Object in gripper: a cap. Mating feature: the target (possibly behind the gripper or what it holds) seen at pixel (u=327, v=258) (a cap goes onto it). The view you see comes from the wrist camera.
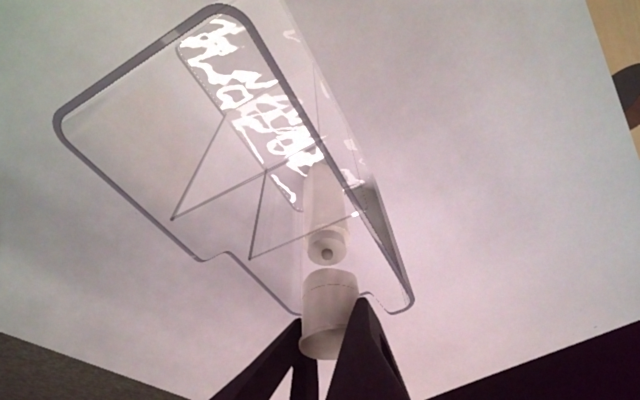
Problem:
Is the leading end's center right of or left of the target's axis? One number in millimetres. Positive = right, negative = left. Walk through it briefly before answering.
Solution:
Leading end at (329, 284), target at (327, 258)
Gap along the axis ≈ 17.8 mm
Pushed straight on, it lands at (326, 254)
Its miss has a component of 0.4 px left
Scale that way ≈ 2.1 px/mm
Offset = 0.4 / 2.1 = 0.2 mm
Final answer: -0.2

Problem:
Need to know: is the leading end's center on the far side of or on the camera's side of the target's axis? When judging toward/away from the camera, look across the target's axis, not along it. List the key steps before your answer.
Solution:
Leading end at (329, 284), target at (327, 258)
Gap along the axis ≈ 17.8 mm
Pushed straight on, it lands at (326, 254)
Its miss has a component of 4.1 px towards the camera
Scale that way ≈ 1.47 px/mm
Offset = 4.1 / 1.47 = 2.8 mm
Final answer: camera's side

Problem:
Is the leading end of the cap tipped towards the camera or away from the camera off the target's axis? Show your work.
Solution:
If it were straight, the cap would be seen about 51° from end-on
It's seen about 57° from end-on
Its rear end leans 57 - 51 = 6° away from the camera, so its leading end points towards the camera
Final answer: towards
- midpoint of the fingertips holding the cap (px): (336, 318)
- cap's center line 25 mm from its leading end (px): (334, 342)
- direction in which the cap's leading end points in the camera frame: [-0.06, -0.67, 0.74]
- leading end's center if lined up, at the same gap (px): (330, 288)
